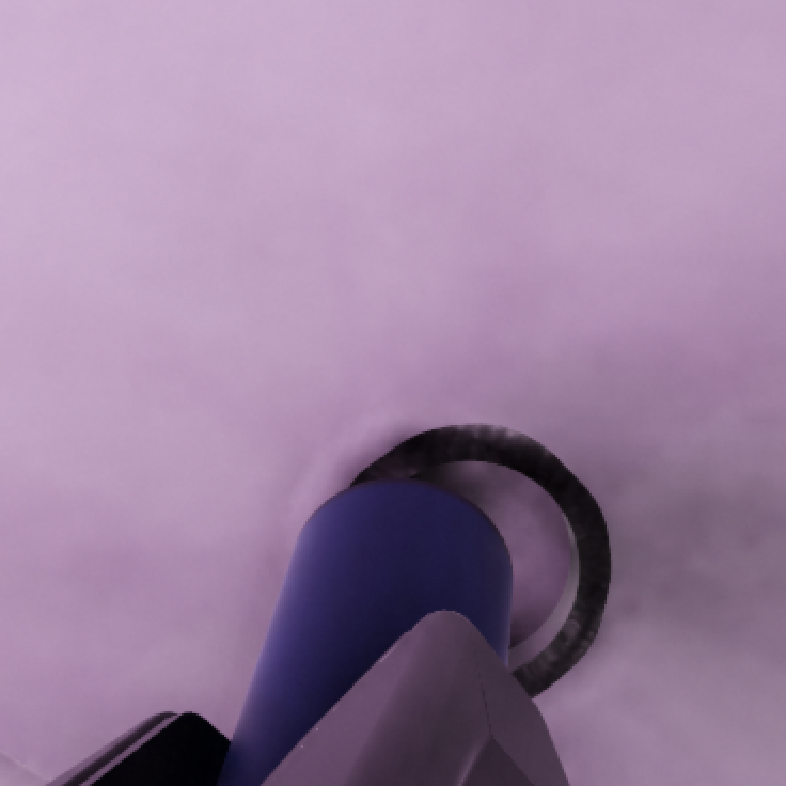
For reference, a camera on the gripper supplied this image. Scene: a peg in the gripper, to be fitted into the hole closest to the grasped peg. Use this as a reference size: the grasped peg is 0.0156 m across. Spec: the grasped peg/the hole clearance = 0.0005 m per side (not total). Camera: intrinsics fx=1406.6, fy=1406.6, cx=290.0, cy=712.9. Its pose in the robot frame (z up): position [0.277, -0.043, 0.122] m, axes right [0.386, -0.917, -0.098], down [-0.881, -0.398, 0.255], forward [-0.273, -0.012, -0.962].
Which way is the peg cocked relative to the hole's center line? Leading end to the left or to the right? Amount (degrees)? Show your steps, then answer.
Leading end at [401, 575]
10 mm back along its center line: [386, 652]
If it were straight, that would be at [397, 600]
The difference has a component of 10.7 px to the left
At about 15.64 px/mm, that's 10.7 / 15.64 = 0.7 mm
Its rear end leans asin(0.7 / 10) = 4° that way, so its leading end points to the right
=> Right, 4°
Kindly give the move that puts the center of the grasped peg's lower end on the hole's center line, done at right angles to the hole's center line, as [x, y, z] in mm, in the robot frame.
[0.9, -4.8, 0.0]
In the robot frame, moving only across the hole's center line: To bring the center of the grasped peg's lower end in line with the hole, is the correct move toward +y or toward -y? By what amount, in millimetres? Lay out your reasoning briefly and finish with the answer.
Move to the right ≈ 4.7 mm, along [0.39, -0.92, 0.00]
Move toward the bottom of the picture ≈ 1.0 mm, along [-0.92, -0.39, 0.00]
y: 4.7 × -0.92 + 1.0 × -0.39 = -4.7 mm
=> -y, 4.7 mm
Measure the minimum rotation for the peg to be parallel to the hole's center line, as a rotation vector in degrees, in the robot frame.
[-4, 21, 0]
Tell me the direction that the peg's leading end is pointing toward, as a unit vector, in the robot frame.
[0.35, 0.07, -0.93]
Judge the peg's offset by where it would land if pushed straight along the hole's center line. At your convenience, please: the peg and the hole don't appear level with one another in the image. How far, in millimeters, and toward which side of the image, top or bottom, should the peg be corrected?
Toward the bottom, 1.0 mm
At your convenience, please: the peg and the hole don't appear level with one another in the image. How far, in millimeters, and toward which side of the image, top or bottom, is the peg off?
Toward the top, 1.0 mm
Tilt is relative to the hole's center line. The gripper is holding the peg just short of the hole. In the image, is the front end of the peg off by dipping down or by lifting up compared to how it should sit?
up
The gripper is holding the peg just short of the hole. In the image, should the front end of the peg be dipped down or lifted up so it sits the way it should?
down
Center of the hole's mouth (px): [466, 573]
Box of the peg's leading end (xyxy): [292, 474, 513, 667]
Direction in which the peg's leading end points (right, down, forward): [0.16, -0.58, 0.80]
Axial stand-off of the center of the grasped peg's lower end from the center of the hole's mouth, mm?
Hard to tell when looking along the axis: roughly 0 to 12 mm. A side view would help.
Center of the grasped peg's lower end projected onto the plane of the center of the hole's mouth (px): [403, 559]
